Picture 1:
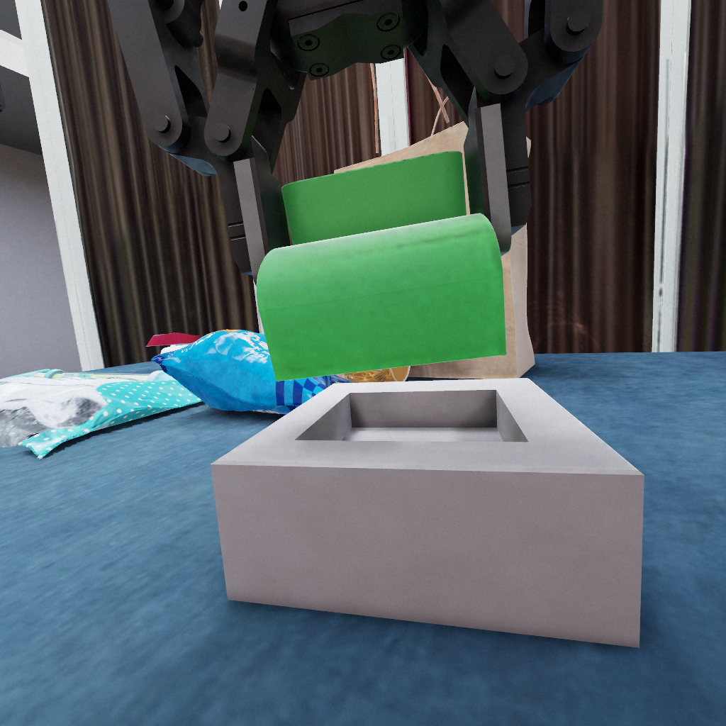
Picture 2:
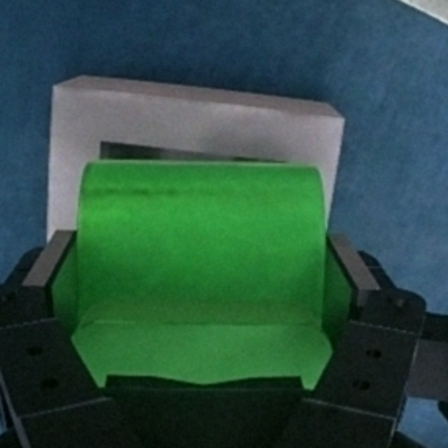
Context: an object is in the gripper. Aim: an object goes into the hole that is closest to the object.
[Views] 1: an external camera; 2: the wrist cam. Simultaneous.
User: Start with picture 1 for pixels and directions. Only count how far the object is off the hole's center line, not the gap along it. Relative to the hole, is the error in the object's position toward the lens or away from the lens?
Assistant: Toward the lens

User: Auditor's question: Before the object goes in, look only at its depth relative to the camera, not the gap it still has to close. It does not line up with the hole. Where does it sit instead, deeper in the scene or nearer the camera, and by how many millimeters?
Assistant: Nearer the camera, 3 mm

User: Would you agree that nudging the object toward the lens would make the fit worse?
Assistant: Yes

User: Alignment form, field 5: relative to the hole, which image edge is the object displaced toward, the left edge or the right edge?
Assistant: Left edge

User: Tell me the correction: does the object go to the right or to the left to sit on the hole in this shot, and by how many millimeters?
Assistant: To the right, 7 millimeters

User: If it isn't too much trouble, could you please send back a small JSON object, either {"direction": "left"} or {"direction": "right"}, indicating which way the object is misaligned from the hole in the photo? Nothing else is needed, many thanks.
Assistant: {"direction": "left"}

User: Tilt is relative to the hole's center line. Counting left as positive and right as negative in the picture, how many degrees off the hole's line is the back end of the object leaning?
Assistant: 4°

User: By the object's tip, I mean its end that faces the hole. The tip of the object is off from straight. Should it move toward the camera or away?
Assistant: toward
